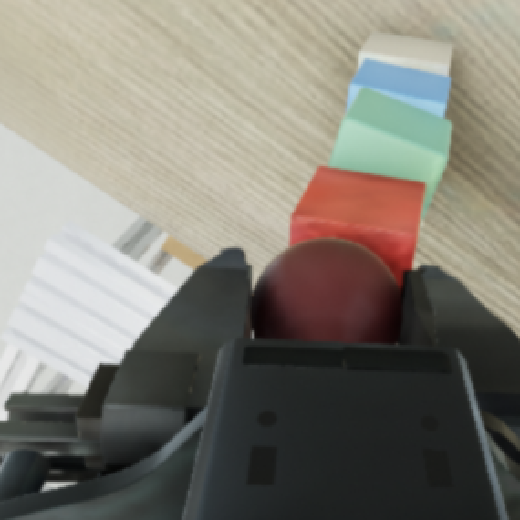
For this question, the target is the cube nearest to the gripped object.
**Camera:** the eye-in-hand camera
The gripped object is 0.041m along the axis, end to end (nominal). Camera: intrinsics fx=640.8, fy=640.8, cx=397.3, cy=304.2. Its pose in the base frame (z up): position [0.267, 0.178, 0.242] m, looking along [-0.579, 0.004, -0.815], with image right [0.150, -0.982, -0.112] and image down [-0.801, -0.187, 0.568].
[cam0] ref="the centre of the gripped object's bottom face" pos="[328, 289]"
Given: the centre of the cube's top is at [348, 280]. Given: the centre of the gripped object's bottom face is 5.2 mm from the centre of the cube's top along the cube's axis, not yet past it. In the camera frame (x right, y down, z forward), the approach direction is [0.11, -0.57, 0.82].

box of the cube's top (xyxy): [283, 212, 420, 340]
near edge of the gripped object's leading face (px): [345, 236]
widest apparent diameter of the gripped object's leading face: 129 px
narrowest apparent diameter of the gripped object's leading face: 105 px
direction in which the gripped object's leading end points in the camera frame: [-0.07, -0.59, 0.80]
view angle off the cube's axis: 34 deg
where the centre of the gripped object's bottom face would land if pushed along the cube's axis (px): [332, 277]

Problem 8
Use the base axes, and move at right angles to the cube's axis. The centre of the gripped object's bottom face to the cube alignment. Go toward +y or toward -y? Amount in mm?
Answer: -y, 4 mm

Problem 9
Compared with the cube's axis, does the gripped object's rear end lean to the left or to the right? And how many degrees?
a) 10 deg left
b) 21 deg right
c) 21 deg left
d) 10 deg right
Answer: d

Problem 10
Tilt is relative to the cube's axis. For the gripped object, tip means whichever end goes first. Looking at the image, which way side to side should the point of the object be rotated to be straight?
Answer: Right

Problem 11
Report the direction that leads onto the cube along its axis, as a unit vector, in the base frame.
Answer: [0.00, 0.00, -1.00]

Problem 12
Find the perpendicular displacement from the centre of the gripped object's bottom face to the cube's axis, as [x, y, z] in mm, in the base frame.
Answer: [0.2, -3.7, 0.0]

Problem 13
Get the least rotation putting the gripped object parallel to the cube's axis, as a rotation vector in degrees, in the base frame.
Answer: [-11, 0, 0]
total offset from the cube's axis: 4 mm
